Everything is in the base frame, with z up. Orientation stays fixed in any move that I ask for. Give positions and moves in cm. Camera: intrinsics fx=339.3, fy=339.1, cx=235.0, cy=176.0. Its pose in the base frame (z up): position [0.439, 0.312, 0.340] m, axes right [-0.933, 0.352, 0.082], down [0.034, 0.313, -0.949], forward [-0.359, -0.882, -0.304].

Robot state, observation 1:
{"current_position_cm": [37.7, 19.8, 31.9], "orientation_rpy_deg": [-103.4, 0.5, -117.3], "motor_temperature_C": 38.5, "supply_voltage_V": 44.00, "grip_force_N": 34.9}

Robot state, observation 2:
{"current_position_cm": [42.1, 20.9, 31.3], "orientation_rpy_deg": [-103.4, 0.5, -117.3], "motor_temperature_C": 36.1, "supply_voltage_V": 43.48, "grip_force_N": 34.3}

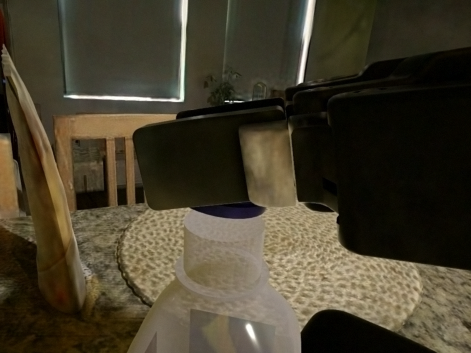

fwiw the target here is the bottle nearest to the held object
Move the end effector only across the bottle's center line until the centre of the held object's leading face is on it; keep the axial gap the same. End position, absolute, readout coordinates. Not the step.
[41.9, 21.0, 31.3]
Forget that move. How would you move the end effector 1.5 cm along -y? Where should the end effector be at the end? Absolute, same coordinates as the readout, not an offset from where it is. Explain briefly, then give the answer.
Now at [42.1, 20.9, 31.3]
Move by [0.0, -1.5, 0.0]
x: 42.1 + 0.0 = 42.1
y: 20.9 - 1.5 = 19.4
z: 31.3 + 0.0 = 31.3
So: [42.1, 19.4, 31.3]
